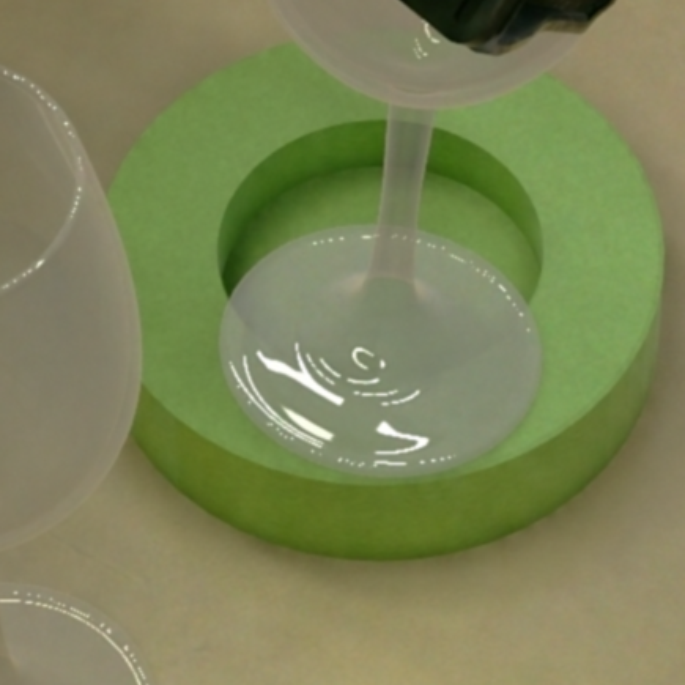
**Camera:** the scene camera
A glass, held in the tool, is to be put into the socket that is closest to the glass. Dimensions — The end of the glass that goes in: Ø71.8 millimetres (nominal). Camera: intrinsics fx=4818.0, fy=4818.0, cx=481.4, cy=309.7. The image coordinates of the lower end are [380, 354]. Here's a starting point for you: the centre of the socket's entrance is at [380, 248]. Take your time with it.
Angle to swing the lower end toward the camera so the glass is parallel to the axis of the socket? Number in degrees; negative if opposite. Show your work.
Lower end at [380, 354]
50 mm back along its center line: [399, 204]
If it were straight, that would be at [378, 219]
The difference has a component of 15.4 px away from the camera
At about 3.72 px/mm, that's 15.4 / 3.72 = 4.1 mm
Its tail end leans asin(4.1 / 50) = 5° that way, so its lower end points toward the camera
Answer: -5
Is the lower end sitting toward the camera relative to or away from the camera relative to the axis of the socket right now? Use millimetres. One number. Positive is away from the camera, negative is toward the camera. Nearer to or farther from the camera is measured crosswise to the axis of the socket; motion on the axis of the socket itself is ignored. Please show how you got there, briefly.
Lower end at [380, 354], socket at [380, 248]
Gap along the axis ≈ 5.2 mm
Pushed straight in, it lands at [380, 368]
Its miss has a component of 120.0 px toward the camera
Scale that way ≈ 3.59 px/mm
Offset = 120.0 / 3.59 = 33.4 mm
Answer: -33.4
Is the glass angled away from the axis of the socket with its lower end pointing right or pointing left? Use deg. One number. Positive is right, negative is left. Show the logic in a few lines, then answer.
Lower end at [380, 354]
50 mm back along its center line: [399, 204]
If it were straight, that would be at [378, 219]
The difference has a component of 20.6 px right
At about 4.66 px/mm, that's 20.6 / 4.66 = 4.4 mm
Its tail end leans asin(4.4 / 50) = 5° that way, so its lower end points left
Answer: -5
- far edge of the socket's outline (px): [378, 119]
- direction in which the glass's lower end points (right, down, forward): [-0.10, 0.65, 0.75]
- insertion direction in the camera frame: [-0.01, 0.59, 0.81]
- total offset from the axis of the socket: 33.4 mm
